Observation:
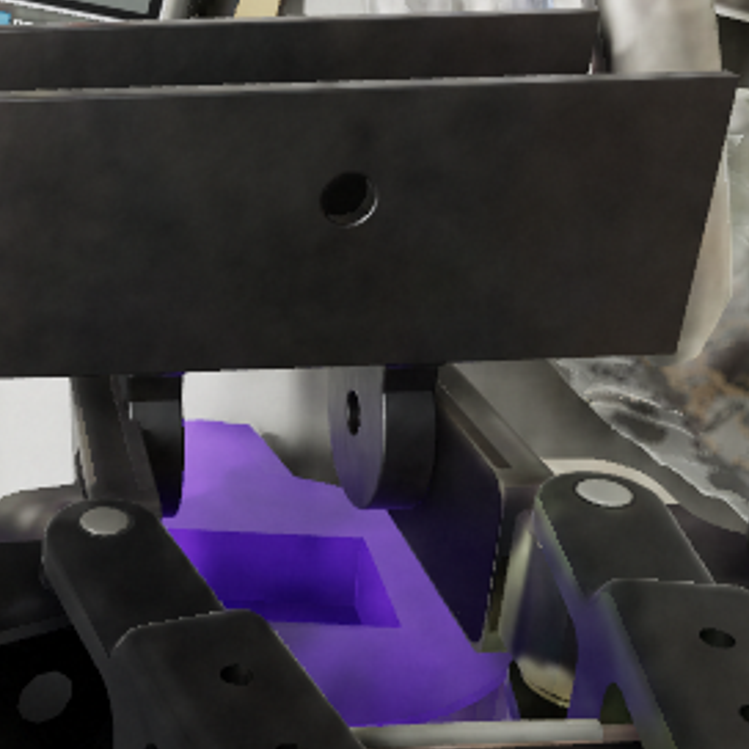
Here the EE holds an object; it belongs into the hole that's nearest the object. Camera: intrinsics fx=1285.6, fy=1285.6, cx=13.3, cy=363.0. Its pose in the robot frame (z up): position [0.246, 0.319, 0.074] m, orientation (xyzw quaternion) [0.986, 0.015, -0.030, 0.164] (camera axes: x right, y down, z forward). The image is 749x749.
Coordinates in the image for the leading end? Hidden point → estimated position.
(255, 498)
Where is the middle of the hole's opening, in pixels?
(244, 572)
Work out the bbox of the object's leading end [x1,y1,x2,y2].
[111, 469, 408, 529]
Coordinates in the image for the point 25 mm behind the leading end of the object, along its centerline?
(269, 322)
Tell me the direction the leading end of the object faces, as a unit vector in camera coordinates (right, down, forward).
[0.02, 0.89, 0.45]
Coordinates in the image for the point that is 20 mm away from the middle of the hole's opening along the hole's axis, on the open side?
(257, 439)
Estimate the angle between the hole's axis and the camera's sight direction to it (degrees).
63
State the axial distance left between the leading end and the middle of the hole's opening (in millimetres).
15
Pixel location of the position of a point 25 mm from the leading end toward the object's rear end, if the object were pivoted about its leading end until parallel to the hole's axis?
(272, 312)
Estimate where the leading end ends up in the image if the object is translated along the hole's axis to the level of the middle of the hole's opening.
(245, 602)
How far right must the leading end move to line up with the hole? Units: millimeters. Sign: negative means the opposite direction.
0
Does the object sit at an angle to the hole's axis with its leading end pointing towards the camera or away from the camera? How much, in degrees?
8 deg away
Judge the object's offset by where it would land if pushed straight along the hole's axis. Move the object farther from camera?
Yes
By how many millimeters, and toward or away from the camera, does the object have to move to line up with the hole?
8 mm away from the camera.
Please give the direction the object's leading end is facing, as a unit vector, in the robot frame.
[0.03, -0.99, -0.14]
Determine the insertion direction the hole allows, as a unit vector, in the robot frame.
[-0.01, -1.00, 0.00]
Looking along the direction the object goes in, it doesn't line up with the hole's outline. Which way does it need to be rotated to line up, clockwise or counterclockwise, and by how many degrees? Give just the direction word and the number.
clockwise 6
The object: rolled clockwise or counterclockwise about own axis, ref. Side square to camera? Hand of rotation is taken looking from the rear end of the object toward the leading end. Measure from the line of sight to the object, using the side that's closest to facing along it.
counterclockwise
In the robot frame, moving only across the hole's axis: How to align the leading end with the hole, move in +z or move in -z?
-z
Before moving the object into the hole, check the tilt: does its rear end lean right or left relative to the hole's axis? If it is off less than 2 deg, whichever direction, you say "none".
none
